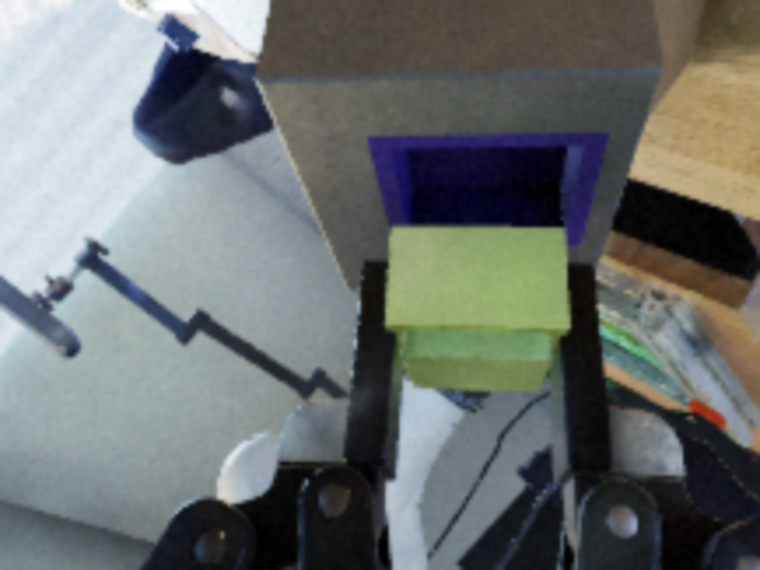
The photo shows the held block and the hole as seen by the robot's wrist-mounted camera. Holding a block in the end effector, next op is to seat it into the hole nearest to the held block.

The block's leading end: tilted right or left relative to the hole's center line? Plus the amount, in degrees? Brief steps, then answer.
Leading end at (477, 259)
20 mm back along its center line: (476, 355)
If it were straight, that would be at (477, 353)
The difference has a component of 0.9 px left
At about 5.26 px/mm, that's 0.9 / 5.26 = 0.2 mm
Its back end leans asin(0.2 / 20) = 1° that way, so its leading end points right
Final answer: 1° right

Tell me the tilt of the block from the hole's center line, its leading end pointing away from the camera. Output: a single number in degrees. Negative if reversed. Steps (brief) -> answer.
If it were straight, the block would be seen about 64° from end-on
It's seen about 67° from end-on
Its back end leans 67 - 64 = 3° farther from the camera, so its leading end points closer to the camera
Final answer: -3
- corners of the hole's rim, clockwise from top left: (390, 148), (584, 145), (564, 237), (408, 238)
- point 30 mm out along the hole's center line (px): (486, 332)

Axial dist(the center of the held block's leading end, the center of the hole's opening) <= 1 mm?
no
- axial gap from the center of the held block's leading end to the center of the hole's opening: 13.6 mm
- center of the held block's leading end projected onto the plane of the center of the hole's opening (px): (477, 202)
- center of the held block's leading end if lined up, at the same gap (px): (486, 255)
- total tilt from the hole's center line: 4°
